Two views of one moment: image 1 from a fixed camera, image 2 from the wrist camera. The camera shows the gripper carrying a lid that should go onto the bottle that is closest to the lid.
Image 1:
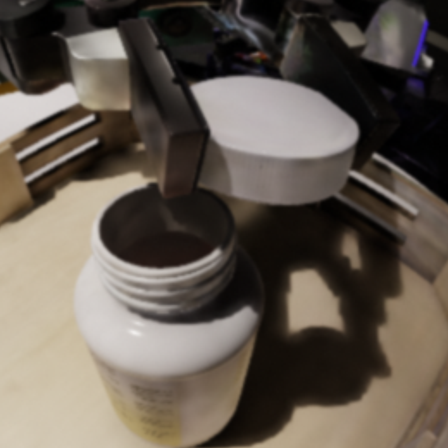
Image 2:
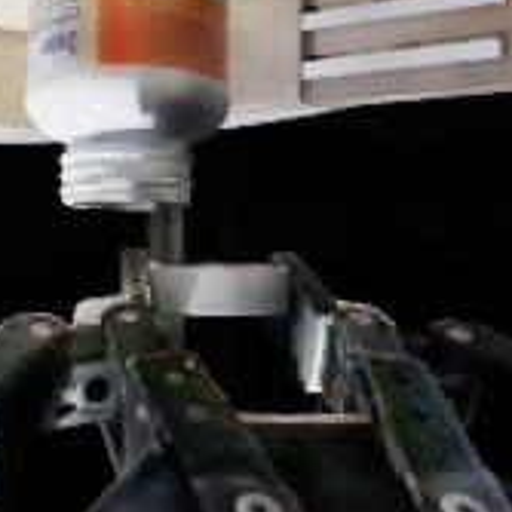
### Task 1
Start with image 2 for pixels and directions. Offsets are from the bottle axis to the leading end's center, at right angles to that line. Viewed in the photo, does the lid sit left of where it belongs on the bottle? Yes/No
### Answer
No

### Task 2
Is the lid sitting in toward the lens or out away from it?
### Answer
out

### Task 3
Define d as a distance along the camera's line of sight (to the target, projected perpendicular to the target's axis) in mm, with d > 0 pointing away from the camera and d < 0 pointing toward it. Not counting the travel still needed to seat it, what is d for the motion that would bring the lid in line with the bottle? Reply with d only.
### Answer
-3.4
